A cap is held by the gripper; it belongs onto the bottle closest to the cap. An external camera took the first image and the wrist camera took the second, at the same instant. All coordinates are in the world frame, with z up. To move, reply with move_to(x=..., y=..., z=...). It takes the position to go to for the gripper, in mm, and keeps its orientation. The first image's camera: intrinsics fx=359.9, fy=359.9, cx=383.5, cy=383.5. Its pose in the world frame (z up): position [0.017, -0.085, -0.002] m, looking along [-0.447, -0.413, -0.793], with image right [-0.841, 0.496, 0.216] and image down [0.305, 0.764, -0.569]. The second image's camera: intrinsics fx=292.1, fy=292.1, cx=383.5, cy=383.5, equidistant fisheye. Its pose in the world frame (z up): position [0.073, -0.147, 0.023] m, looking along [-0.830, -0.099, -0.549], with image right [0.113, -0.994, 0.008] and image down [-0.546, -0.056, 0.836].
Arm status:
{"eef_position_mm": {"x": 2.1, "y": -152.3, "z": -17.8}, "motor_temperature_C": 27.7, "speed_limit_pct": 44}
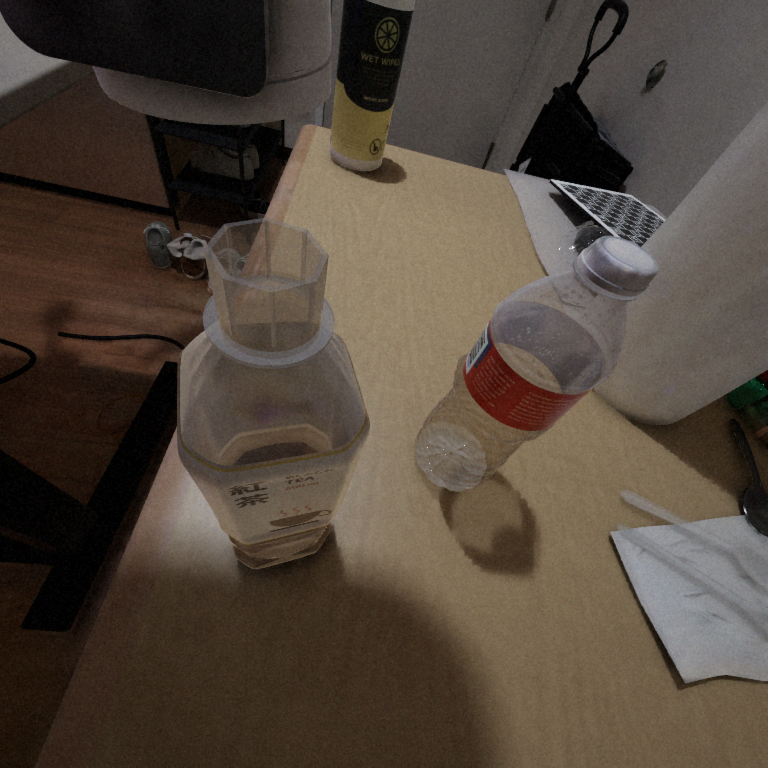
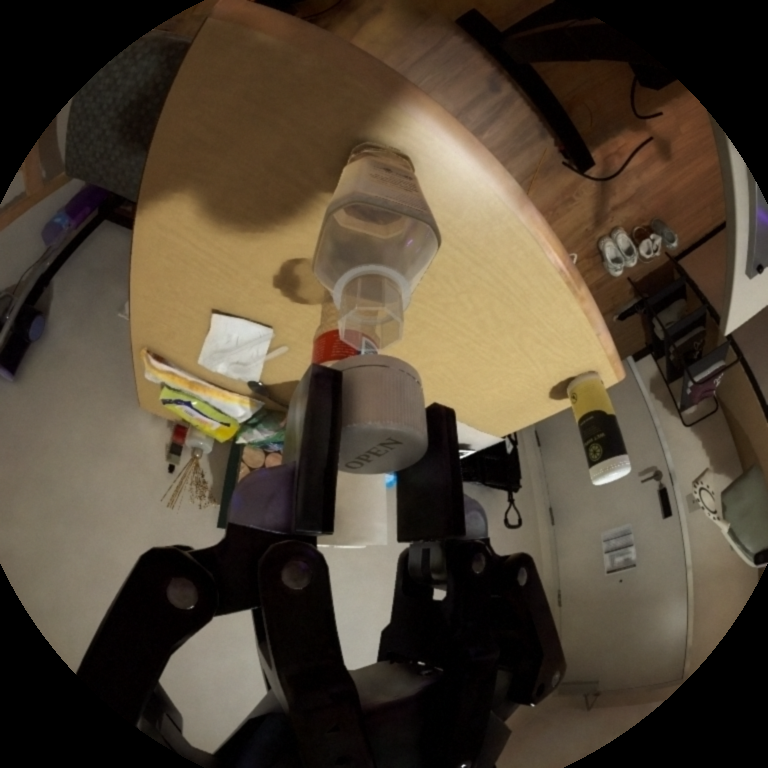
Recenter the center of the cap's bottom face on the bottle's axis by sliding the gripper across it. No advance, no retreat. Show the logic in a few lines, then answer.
Now at {"x": 2.1, "y": -152.3, "z": -17.8}
Move by {"x": -5.7, "y": -0.3, "z": 0.0}
x: 2.1 - 5.7 = -3.6
y: -152.3 - 0.3 = -152.6
z: -17.8 + 0.0 = -17.8
=> move_to(x=-3.6, y=-152.6, z=-17.8)
